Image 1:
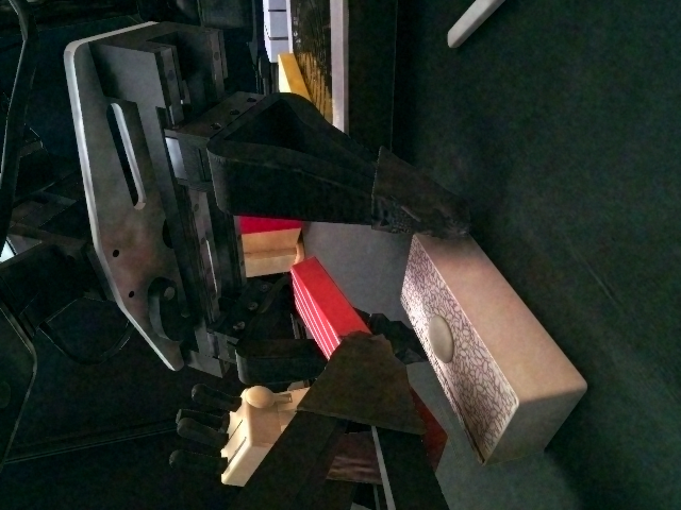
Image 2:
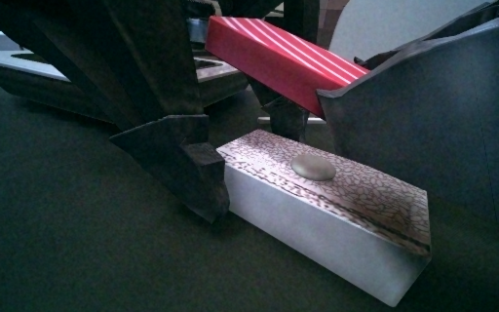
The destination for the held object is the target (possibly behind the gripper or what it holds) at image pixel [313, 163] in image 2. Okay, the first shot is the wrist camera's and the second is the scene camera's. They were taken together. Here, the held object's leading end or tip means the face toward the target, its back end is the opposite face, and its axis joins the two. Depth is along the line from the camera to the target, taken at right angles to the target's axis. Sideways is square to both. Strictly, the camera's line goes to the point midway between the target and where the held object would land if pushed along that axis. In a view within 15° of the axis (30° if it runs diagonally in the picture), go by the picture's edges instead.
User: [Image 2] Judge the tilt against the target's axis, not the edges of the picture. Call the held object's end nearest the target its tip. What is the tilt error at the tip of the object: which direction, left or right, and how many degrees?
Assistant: Left, 13°
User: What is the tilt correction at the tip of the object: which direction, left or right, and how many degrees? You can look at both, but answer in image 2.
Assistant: Right, 13°
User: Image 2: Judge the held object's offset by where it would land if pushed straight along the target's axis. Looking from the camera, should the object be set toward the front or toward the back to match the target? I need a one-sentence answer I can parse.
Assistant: It should be set toward the back.
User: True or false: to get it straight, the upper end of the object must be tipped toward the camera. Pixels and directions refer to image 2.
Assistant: False
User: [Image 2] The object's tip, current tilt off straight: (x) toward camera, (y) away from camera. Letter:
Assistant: y
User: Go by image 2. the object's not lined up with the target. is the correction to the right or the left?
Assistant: to the right
